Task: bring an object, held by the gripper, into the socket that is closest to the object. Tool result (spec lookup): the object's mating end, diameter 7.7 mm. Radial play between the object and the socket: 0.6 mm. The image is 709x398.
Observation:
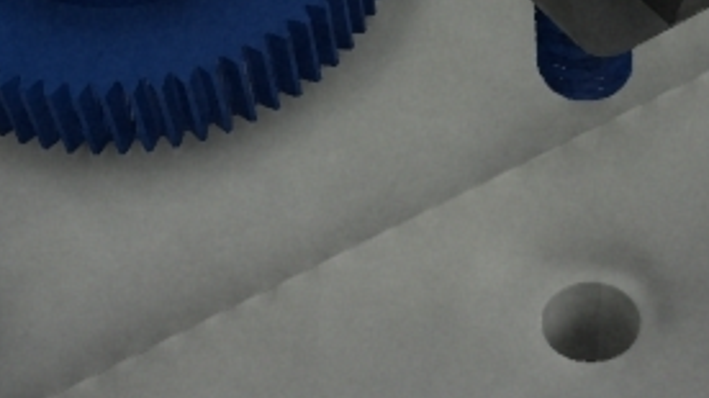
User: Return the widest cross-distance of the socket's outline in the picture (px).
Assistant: 96 px

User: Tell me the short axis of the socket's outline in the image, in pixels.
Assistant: 78 px

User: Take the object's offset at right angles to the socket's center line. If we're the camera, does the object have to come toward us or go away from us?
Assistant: toward us

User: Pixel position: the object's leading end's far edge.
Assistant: [584, 32]

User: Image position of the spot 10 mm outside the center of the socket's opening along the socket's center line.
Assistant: [590, 254]

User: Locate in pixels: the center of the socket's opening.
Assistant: [590, 320]

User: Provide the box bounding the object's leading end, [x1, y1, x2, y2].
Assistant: [537, 33, 632, 101]

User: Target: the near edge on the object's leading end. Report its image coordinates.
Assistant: [584, 102]

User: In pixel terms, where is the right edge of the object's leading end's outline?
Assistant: [633, 65]

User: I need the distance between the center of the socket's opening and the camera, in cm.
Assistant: 14.8 cm

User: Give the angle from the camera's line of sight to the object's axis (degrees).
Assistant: 45°

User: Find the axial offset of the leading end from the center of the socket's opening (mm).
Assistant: 27.5 mm

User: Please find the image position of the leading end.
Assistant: [584, 66]

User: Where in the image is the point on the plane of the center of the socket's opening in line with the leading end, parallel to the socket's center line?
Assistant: [585, 271]
